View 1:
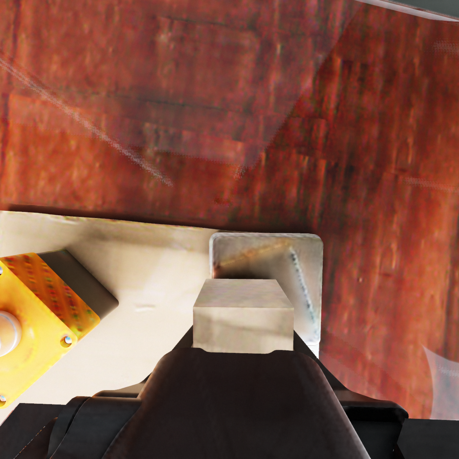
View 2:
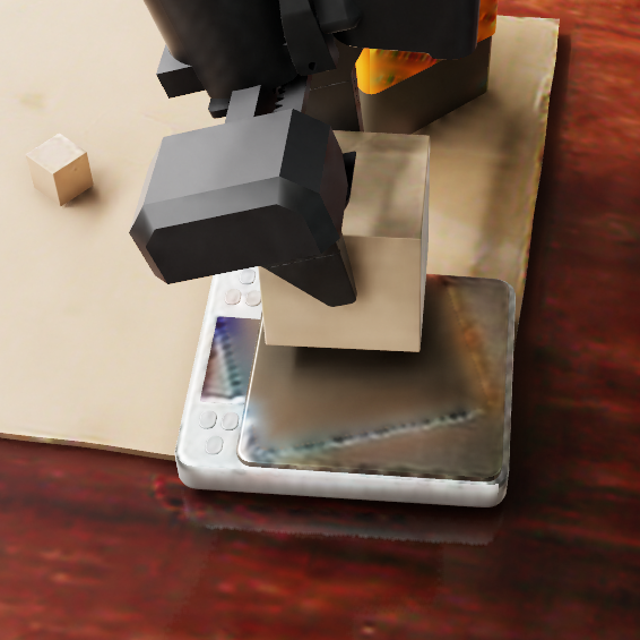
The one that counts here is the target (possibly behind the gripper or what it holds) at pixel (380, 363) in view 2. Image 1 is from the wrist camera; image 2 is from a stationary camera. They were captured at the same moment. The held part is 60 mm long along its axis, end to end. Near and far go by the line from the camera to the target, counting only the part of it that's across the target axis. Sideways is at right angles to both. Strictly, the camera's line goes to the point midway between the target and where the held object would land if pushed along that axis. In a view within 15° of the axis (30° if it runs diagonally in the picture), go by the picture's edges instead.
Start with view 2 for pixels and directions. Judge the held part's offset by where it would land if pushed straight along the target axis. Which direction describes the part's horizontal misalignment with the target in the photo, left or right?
Left
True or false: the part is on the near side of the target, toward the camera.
False
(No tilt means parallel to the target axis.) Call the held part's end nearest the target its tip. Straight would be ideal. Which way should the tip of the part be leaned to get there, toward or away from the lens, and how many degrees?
Away from the lens, 4°
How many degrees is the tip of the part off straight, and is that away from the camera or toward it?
4°, toward the camera
